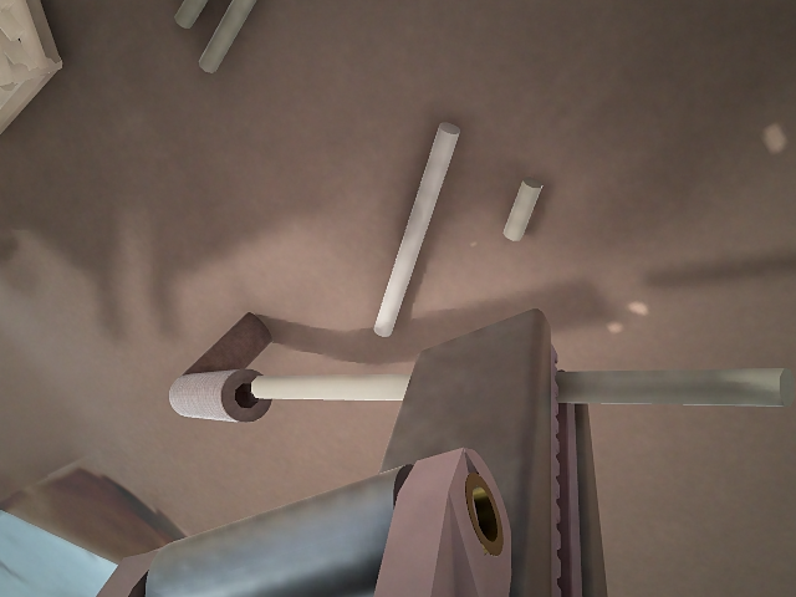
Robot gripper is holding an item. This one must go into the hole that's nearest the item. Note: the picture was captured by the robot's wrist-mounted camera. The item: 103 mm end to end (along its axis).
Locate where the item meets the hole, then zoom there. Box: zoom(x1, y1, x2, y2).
zoom(200, 290, 370, 460)
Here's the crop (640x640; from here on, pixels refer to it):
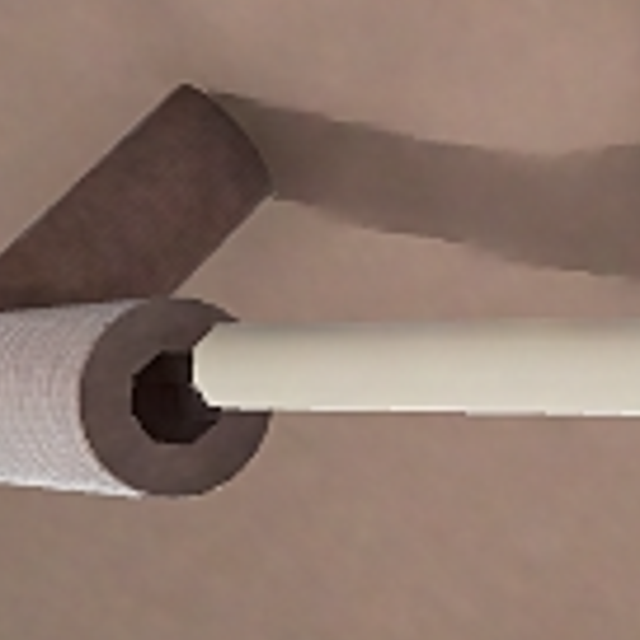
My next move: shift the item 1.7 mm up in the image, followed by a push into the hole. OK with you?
No. That move goes the wrong way. Tilt the item's tail end 19.1° toward the camera, pivoting on its leading end. Shift the item 1.7 mm down in the image. Then slide it straight in.
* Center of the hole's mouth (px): (176, 397)
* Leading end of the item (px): (227, 366)
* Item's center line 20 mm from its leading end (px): (472, 366)
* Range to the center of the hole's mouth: 18.9 cm
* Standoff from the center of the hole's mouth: 9.5 mm
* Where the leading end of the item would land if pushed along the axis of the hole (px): (177, 367)
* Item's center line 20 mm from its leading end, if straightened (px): (349, 363)
